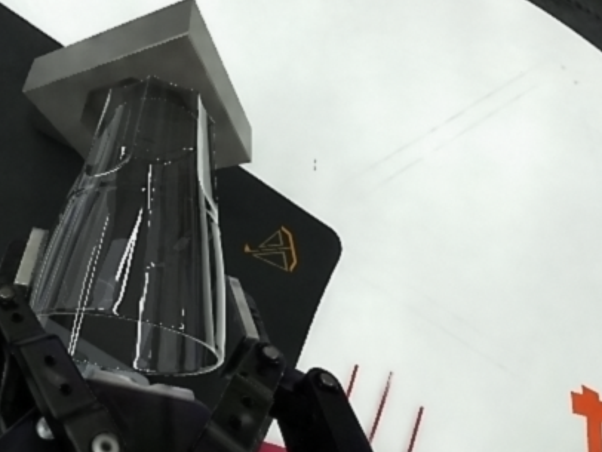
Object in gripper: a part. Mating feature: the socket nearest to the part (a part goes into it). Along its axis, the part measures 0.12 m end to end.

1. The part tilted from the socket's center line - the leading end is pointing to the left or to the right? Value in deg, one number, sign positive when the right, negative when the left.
0
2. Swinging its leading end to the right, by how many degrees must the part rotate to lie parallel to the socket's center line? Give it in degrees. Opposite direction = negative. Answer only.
0
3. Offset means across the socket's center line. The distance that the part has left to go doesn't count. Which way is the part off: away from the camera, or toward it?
toward
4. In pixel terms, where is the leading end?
[156, 119]
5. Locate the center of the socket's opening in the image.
[137, 123]
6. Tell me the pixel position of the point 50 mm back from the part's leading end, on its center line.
[143, 197]
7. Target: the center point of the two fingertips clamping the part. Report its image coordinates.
[130, 258]
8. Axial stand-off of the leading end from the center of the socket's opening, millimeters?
6 mm
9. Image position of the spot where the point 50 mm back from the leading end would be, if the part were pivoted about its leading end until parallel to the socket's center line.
[143, 197]
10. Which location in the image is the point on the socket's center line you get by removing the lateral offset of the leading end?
[135, 131]
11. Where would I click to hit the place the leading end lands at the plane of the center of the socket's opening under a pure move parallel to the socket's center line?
[157, 110]
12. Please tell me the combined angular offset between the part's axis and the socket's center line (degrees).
0°
